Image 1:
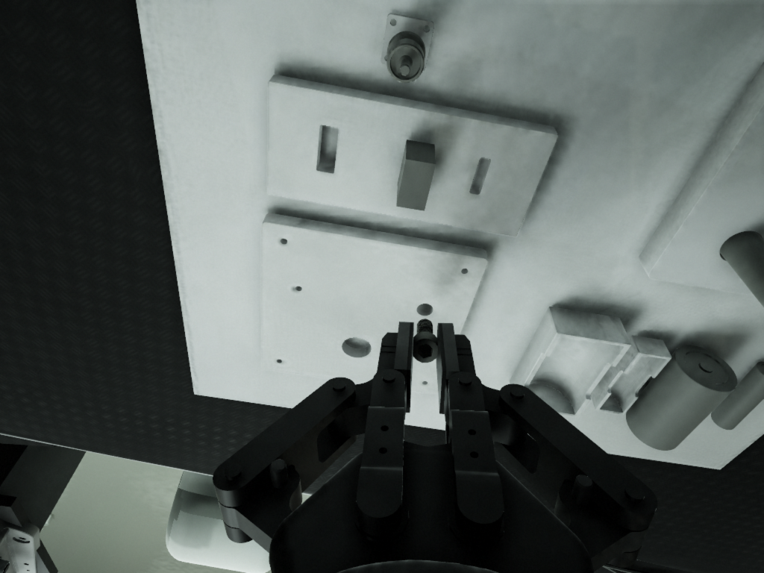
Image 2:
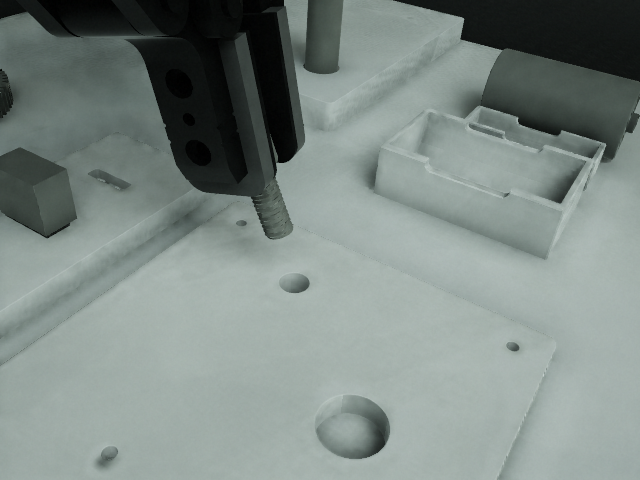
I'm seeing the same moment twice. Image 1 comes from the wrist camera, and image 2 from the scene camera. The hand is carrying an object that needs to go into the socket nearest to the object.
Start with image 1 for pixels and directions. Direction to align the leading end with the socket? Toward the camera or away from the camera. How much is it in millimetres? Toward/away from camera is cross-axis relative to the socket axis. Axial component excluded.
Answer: Away, 4.8 mm

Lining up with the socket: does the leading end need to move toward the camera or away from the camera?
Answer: Away

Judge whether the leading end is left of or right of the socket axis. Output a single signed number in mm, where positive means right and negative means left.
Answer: -0.3

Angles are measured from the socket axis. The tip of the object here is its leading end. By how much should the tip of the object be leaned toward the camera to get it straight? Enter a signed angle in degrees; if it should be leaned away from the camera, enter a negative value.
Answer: 20.9°

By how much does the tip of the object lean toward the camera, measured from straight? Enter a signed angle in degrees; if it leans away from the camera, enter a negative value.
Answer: -20.9°
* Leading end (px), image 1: (424, 325)
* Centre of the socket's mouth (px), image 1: (424, 309)
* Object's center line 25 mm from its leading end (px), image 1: (425, 348)
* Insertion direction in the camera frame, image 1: [0.06, -0.65, 0.76]
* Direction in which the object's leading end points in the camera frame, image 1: [0.07, -0.33, 0.94]
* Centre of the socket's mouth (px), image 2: (294, 282)
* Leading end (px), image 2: (279, 231)
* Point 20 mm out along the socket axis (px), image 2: (297, 226)
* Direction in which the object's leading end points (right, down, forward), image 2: [0.28, 0.83, 0.49]
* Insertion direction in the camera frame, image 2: [-0.06, 0.79, 0.61]
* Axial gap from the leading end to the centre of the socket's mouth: 16.7 mm
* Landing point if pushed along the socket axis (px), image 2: (278, 278)
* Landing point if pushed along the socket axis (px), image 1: (424, 303)
